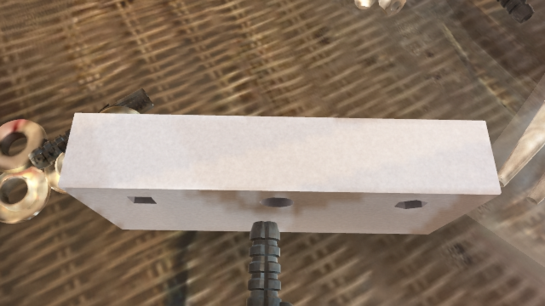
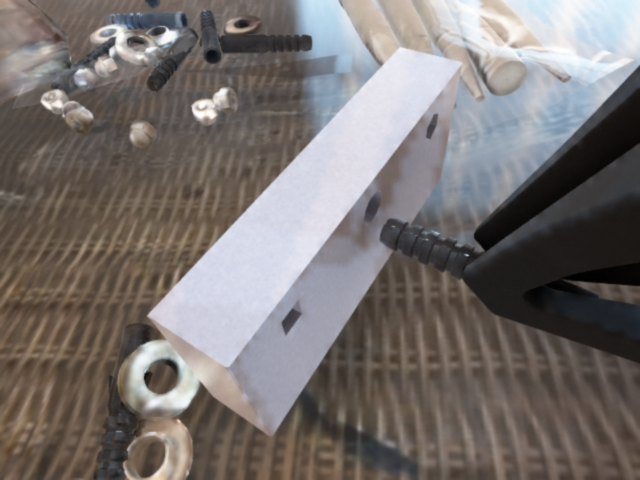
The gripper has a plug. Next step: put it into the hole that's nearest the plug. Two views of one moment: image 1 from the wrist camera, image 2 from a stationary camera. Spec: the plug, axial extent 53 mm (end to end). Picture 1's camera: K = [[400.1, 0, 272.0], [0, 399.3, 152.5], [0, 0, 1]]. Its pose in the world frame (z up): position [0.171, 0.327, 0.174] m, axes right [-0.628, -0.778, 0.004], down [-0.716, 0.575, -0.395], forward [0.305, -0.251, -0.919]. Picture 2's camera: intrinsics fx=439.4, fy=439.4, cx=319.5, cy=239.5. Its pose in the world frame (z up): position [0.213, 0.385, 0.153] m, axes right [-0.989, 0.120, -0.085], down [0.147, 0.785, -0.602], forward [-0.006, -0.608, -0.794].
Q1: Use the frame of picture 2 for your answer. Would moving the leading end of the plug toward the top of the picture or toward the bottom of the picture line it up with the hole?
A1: Up

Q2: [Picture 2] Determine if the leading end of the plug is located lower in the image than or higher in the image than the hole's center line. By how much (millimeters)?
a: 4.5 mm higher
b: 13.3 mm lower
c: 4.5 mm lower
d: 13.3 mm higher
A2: c

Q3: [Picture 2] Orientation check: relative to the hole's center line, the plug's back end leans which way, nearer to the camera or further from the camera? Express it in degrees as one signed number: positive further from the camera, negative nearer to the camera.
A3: 0

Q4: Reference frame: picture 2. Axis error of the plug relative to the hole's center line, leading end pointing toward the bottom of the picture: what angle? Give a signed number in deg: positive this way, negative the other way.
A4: 1
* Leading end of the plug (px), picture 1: (265, 222)
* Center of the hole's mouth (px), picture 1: (277, 202)
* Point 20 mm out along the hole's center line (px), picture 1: (276, 271)
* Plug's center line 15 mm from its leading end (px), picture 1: (264, 274)
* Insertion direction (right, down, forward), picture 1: [0.01, -0.92, 0.40]
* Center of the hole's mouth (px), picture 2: (372, 207)
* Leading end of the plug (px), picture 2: (384, 229)
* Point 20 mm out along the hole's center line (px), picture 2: (439, 234)
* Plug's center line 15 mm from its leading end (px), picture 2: (435, 250)
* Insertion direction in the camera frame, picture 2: [-0.84, -0.39, 0.38]
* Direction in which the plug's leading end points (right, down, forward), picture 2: [-0.84, -0.38, 0.39]
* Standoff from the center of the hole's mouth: 5.6 mm
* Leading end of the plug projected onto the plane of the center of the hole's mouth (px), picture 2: (366, 222)
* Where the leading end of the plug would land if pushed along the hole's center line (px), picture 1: (265, 204)
